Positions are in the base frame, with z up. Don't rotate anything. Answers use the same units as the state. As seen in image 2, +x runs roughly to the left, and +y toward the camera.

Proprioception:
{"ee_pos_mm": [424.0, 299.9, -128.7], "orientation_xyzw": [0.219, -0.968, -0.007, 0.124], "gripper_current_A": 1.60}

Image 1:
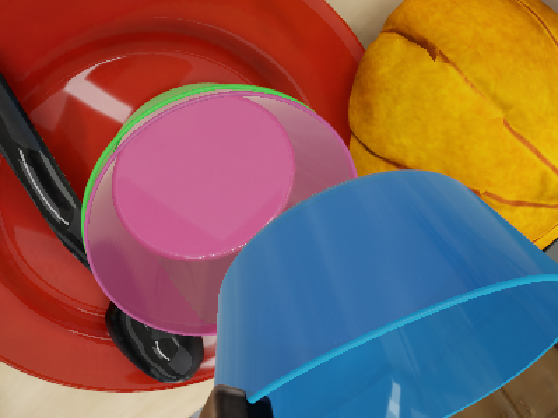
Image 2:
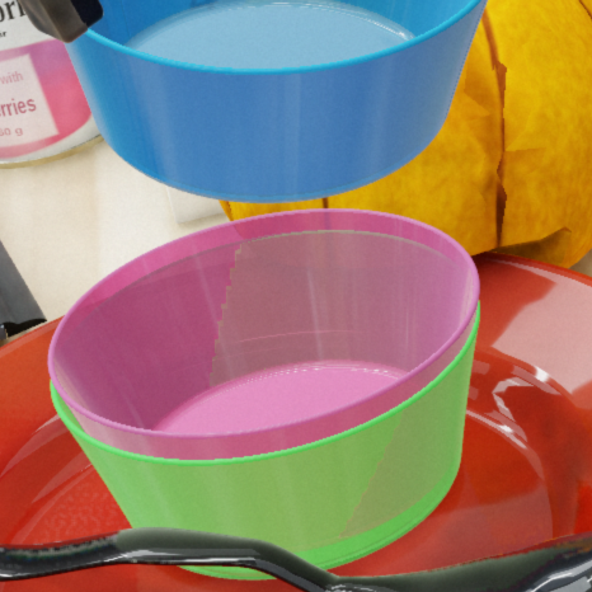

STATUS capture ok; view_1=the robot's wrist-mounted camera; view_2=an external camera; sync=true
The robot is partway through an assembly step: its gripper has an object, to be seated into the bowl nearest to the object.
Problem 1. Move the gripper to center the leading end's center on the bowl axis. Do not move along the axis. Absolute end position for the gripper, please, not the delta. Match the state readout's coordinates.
[438.0, 329.5, -128.7]
